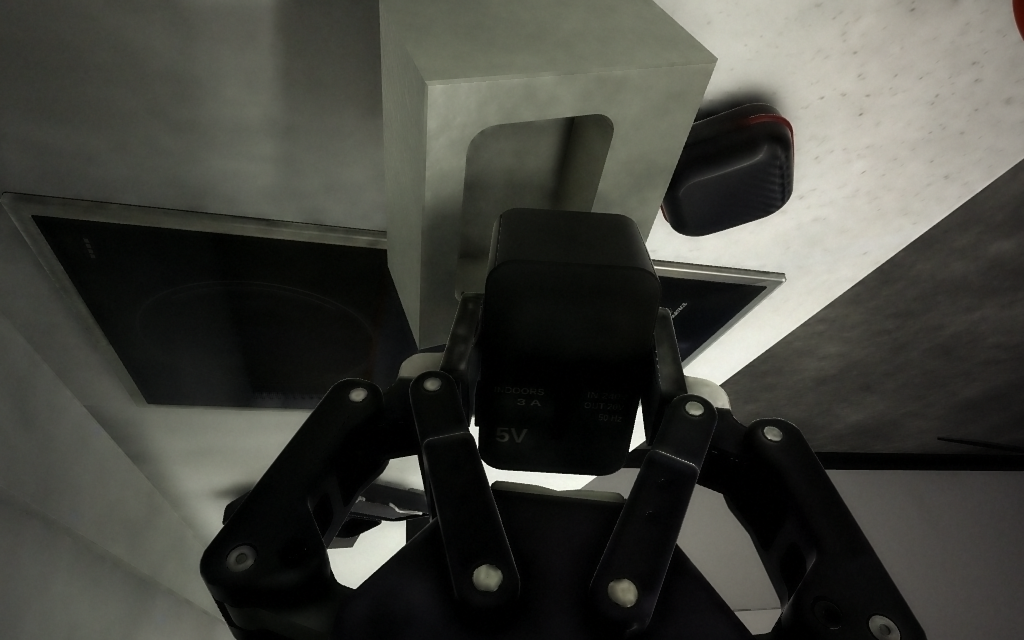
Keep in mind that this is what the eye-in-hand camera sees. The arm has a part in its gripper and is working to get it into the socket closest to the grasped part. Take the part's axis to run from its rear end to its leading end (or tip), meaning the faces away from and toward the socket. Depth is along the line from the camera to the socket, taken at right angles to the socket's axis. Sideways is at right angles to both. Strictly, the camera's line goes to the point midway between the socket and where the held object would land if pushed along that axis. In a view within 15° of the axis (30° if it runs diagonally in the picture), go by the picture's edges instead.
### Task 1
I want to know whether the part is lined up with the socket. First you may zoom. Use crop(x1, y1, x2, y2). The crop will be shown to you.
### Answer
crop(340, 0, 870, 530)
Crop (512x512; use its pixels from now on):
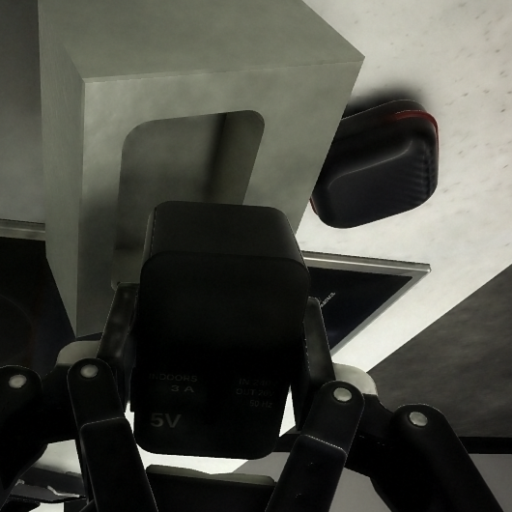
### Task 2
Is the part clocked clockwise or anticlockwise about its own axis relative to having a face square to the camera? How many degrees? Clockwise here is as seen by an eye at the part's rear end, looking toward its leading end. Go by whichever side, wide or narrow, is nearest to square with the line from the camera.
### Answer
9 deg clockwise
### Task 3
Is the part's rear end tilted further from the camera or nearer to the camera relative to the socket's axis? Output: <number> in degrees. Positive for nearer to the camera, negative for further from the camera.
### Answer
29
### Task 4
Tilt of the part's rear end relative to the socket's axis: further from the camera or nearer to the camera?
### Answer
Nearer
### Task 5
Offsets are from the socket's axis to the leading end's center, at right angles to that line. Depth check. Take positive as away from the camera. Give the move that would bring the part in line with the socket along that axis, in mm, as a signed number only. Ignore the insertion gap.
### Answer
-22
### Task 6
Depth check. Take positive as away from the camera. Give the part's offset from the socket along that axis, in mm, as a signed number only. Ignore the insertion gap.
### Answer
+22
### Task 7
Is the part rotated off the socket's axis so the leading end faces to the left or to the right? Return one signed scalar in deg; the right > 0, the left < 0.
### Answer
12
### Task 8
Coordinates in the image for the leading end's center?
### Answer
(210, 301)
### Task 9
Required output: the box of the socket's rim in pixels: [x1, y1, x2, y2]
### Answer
[109, 107, 270, 297]
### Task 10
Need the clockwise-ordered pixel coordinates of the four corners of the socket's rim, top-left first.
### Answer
(124, 123), (270, 107), (222, 274), (109, 297)
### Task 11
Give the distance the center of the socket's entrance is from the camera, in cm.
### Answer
21.3 cm
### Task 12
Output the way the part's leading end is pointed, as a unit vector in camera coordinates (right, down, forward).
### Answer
[0.03, -0.51, 0.86]
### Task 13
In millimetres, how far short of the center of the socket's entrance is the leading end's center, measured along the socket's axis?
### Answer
24 mm
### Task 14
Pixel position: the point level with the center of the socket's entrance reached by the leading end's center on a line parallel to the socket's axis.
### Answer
(184, 256)
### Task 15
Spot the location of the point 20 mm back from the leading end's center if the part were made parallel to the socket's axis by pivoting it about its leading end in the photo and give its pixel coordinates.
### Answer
(233, 344)
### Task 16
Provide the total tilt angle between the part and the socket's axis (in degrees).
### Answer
31
